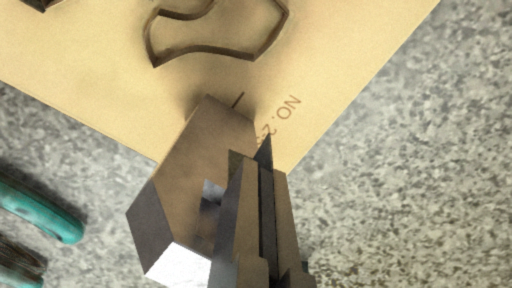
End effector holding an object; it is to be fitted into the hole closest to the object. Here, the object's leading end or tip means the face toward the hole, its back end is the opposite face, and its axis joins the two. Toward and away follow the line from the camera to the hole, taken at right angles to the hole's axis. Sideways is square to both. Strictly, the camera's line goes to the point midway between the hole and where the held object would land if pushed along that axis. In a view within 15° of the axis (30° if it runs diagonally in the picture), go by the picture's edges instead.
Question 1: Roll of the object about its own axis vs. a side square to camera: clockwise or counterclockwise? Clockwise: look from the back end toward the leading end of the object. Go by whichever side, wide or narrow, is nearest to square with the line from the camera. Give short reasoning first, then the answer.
Across its leading end, its midline runs from (227, 172) to (254, 183)
Square to the camera, that would run from (228, 170) to (254, 185)
So it's rolled about 18° counterclockwise
=> Counterclockwise

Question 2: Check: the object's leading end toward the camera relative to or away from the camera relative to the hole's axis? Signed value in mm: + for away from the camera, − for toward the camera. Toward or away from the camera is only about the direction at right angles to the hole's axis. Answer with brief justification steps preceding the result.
Leading end at (241, 177), hole at (215, 212)
Gap along the axis ≈ 11.5 mm
Pushed straight in, it lands at (221, 201)
Its miss has a component of 12.7 px away from the camera
Scale that way ≈ 1.86 px/mm
Offset = 12.7 / 1.86 = 6.8 mm
=> 6.8

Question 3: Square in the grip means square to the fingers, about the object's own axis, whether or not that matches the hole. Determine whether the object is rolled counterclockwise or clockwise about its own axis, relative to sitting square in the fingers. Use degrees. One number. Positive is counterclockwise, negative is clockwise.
1

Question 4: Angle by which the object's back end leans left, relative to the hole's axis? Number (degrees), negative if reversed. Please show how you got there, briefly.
Leading end at (241, 177)
10 mm back along its center line: (255, 153)
If it were straight, that would be at (259, 156)
The difference has a component of 4.7 px left
At about 3.31 px/mm, that's 4.7 / 3.31 = 1.4 mm
Its back end leans asin(1.4 / 10) = 8° that way, so its leading end points right
=> 8
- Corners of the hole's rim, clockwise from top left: (205, 178), (233, 193), (227, 250), (194, 233)
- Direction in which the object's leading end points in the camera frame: [-0.45, 0.76, 0.47]
